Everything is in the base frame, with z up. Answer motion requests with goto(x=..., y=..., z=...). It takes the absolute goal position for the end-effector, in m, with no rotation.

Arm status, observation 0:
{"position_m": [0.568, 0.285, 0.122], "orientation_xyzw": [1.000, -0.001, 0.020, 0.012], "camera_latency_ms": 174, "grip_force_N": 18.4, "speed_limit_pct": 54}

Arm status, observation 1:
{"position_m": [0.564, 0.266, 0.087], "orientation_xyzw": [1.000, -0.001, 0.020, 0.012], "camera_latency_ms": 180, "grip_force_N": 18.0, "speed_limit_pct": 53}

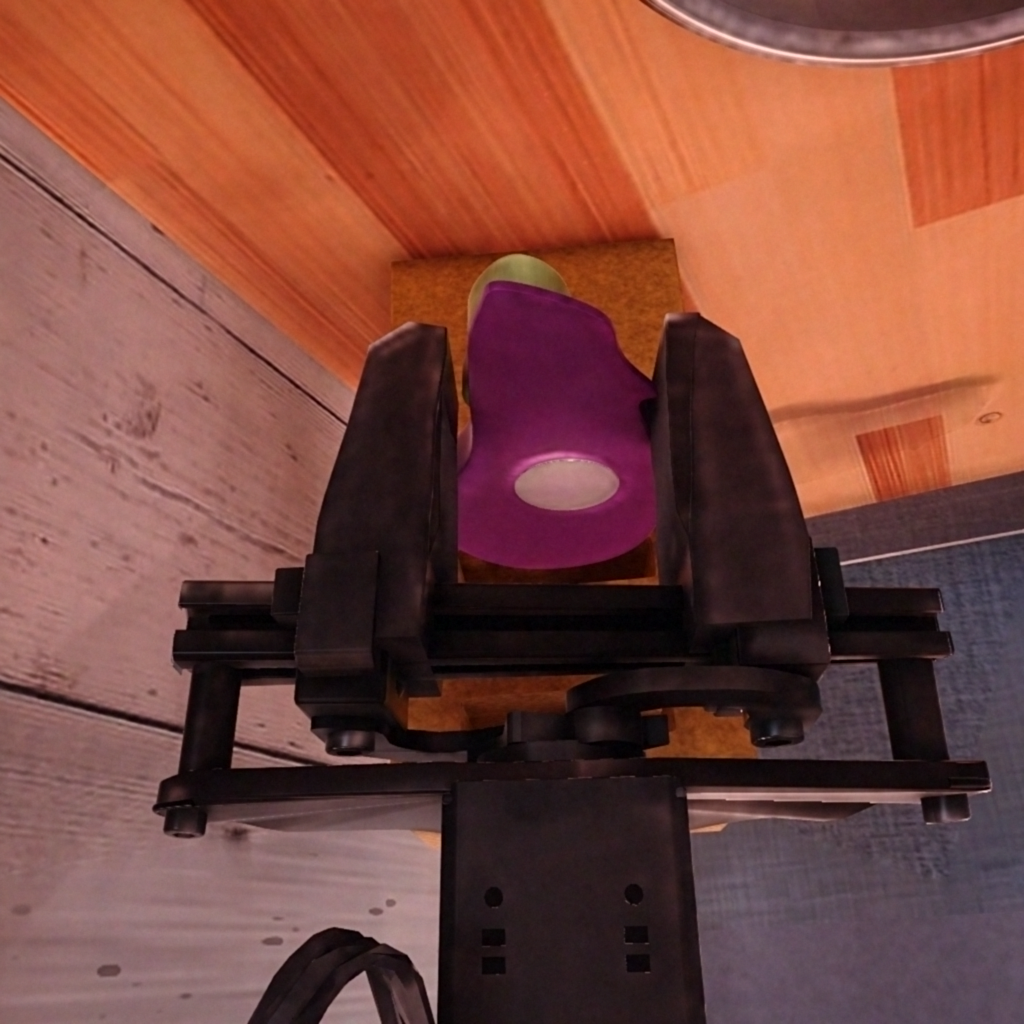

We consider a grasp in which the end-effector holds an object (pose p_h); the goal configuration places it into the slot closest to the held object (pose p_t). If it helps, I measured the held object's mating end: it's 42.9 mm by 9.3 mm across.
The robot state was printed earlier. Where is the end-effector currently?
[0.564, 0.266, 0.087]
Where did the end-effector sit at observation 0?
[0.568, 0.285, 0.122]
